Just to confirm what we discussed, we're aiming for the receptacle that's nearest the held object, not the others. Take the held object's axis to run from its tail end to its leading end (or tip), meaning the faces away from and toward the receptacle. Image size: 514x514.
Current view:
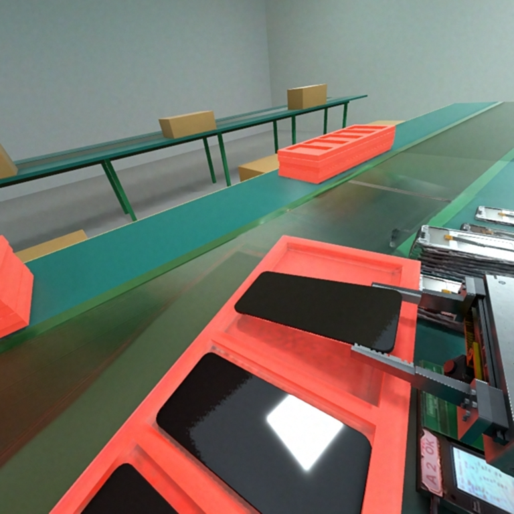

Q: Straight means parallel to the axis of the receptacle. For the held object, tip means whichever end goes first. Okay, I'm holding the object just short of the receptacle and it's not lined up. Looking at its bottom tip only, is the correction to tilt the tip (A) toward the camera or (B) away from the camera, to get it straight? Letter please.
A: B

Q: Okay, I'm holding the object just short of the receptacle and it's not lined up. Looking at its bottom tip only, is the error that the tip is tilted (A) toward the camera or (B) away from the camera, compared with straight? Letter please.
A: A

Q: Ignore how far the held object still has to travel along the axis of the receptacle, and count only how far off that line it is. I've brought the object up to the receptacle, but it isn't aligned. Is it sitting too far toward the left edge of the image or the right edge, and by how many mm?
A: The right edge, 9.8 mm

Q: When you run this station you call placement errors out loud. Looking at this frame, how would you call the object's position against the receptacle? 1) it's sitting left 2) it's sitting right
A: 2

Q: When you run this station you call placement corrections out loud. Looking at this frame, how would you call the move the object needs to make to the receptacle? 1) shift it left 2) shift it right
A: 1

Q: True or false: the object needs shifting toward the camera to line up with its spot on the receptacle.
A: True

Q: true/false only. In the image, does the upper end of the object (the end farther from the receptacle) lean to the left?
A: true
